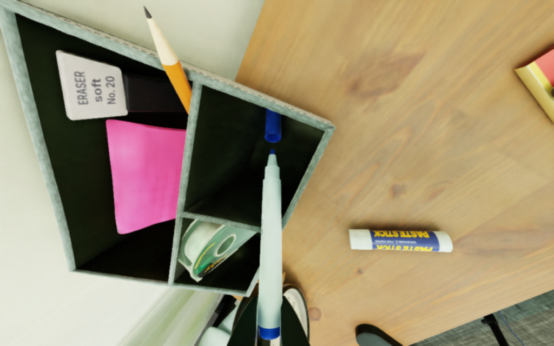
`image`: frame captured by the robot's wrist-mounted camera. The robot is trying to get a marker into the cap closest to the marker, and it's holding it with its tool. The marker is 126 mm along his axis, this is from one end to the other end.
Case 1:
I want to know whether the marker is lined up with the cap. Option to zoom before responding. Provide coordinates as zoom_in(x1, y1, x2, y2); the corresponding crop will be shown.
zoom_in(230, 100, 330, 200)
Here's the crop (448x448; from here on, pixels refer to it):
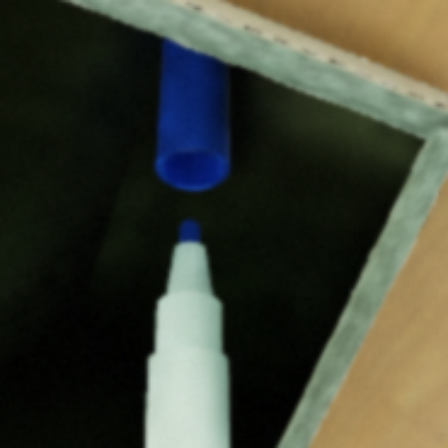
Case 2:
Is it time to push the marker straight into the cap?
Yes. It's lined up and straight, so push it straight in.
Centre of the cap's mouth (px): (193, 170)
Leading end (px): (190, 223)
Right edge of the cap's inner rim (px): (223, 171)
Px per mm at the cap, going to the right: 4.9
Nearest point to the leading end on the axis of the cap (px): (191, 223)
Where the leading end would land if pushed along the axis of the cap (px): (191, 169)
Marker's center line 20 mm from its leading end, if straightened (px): (188, 316)
